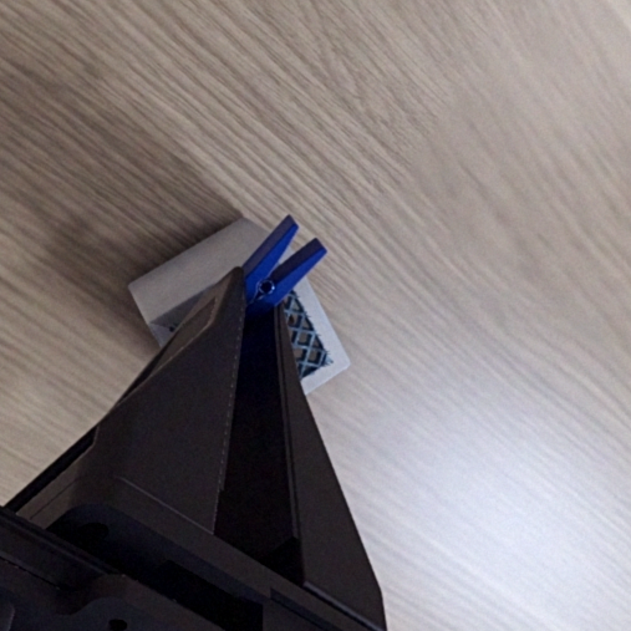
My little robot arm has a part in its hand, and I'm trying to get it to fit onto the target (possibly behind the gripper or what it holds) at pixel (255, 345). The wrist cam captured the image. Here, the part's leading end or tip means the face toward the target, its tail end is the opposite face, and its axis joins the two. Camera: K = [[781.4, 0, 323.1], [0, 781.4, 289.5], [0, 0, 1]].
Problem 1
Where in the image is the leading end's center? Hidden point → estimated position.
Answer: (241, 296)
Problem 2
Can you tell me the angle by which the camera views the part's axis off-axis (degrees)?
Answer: 24
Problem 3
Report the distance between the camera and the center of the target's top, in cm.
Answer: 19.5 cm
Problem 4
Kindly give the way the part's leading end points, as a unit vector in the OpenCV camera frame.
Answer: [-0.24, -0.37, 0.90]
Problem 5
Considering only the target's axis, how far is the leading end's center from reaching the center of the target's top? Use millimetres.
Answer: 4.1 mm
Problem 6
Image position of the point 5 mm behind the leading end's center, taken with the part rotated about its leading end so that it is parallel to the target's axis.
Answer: (247, 302)
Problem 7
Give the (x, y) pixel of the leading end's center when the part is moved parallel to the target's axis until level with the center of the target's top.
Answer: (237, 292)
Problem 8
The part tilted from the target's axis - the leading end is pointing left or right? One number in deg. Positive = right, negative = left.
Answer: 7
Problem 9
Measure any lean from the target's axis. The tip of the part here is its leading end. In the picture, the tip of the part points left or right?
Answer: right
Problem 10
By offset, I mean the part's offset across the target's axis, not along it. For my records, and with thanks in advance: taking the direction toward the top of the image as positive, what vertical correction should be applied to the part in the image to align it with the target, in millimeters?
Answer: -14.0 mm
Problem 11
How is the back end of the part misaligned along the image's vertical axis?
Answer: Tilted down
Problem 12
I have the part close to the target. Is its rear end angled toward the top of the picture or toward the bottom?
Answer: Bottom
